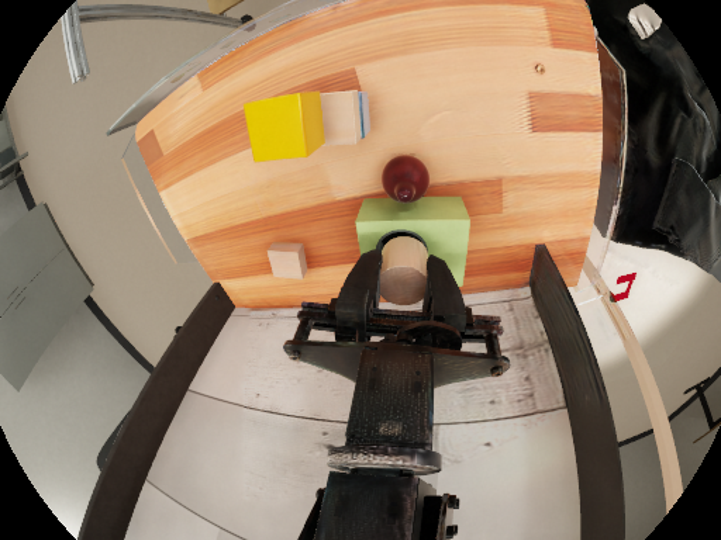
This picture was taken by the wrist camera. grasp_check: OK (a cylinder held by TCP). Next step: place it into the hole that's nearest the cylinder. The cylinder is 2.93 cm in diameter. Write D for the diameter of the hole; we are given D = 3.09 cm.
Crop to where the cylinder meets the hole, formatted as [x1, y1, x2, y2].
[330, 180, 480, 330]
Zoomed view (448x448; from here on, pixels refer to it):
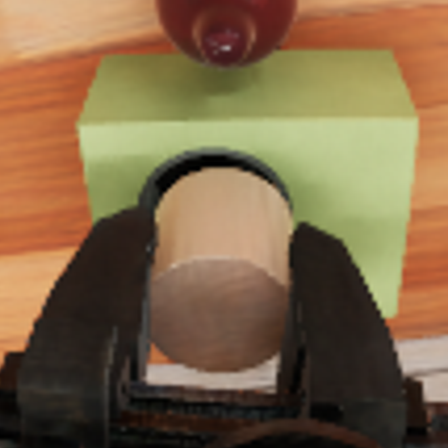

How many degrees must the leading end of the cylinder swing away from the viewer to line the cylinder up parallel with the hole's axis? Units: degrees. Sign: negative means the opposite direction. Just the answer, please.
0

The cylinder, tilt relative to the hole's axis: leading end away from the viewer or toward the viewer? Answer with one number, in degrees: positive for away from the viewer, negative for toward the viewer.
0

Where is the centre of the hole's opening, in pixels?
[214, 215]

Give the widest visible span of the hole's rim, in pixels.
139

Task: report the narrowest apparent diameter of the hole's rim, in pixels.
115

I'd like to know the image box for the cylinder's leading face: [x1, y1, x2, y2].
[155, 166, 291, 279]

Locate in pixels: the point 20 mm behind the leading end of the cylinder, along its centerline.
[219, 284]

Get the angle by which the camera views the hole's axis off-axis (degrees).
35

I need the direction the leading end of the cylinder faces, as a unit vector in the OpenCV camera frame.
[0.16, -0.62, 0.77]

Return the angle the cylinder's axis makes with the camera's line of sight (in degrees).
35

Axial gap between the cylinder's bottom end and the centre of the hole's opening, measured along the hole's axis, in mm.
6 mm

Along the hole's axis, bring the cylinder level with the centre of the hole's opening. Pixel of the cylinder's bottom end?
[224, 208]
